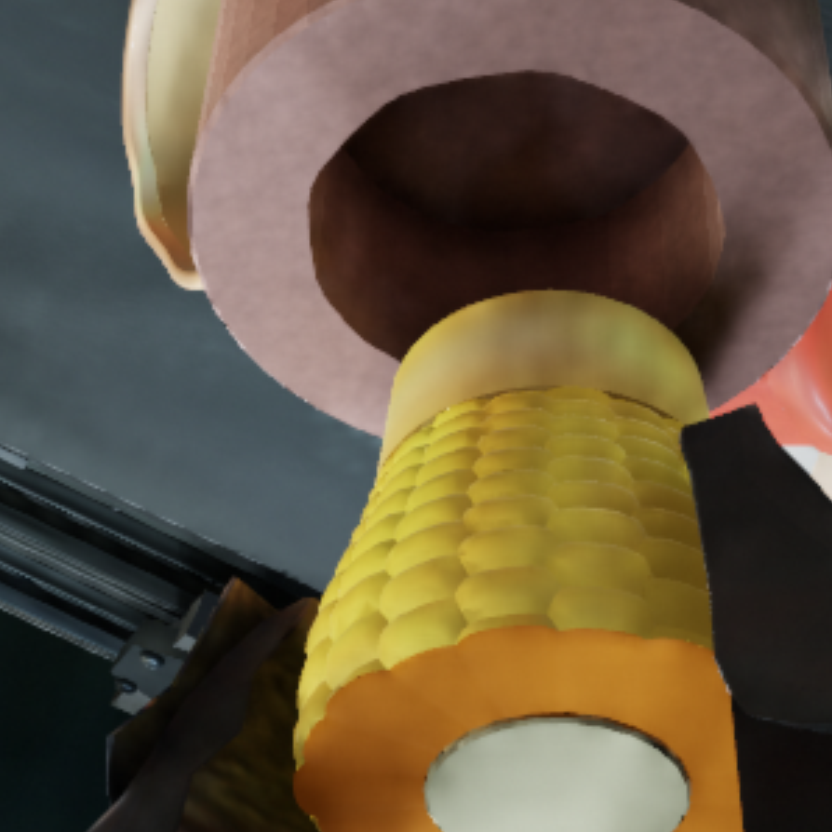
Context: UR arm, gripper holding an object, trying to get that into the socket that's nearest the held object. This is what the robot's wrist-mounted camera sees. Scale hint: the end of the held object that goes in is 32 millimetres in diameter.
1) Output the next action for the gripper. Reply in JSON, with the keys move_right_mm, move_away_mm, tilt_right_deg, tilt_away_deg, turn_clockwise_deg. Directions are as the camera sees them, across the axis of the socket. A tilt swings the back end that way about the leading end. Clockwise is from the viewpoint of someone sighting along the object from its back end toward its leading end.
{"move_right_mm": -2.8, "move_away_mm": -16.6, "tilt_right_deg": -1, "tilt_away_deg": 0, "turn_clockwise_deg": 0}
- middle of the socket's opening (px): (513,239)
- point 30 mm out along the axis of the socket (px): (509,525)
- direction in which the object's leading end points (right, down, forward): [0.05, -0.70, 0.71]
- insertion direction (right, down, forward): [0.06, -0.70, 0.71]
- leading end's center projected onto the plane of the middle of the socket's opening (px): (546,388)
